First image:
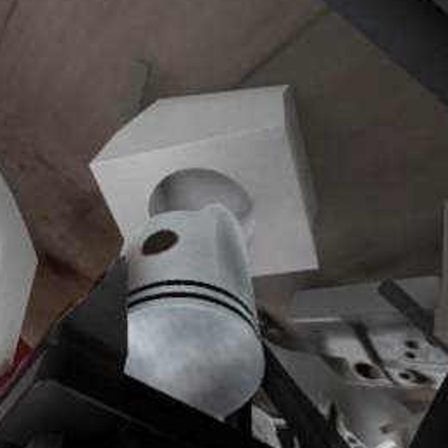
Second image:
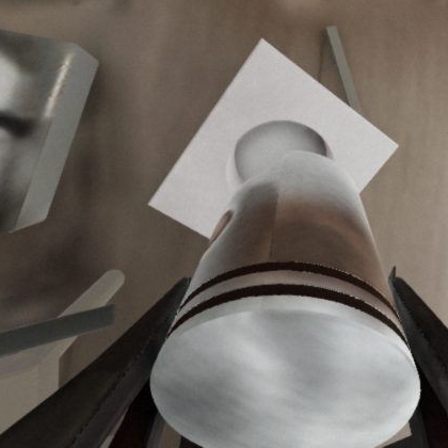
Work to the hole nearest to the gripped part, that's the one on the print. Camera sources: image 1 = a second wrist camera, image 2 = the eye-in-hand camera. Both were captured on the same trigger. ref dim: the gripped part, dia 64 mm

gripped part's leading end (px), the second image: (295, 209)
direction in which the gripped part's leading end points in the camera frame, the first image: [-0.03, -0.41, 0.91]
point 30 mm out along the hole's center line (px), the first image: (192, 247)
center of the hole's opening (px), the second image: (281, 174)
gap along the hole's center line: 37.3 mm
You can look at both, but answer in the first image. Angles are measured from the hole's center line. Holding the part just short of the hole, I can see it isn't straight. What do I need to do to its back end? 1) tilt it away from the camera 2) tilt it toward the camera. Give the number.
1
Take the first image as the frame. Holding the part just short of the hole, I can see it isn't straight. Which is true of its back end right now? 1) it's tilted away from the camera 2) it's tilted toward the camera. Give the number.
2
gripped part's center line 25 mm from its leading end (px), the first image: (183, 277)
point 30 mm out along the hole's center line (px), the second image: (282, 195)
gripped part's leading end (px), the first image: (185, 245)
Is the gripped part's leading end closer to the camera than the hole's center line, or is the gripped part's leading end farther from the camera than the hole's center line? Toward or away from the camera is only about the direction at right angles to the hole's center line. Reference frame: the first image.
closer
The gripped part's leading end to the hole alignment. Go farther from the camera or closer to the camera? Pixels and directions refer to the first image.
farther
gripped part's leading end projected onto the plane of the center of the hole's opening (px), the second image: (291, 179)
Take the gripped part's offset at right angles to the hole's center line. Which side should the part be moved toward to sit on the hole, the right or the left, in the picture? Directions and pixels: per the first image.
right
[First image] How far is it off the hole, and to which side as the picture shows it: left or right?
4.1 mm to the left
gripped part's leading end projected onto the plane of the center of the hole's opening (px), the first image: (197, 206)
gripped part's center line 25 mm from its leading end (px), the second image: (293, 246)
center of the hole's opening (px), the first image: (201, 215)
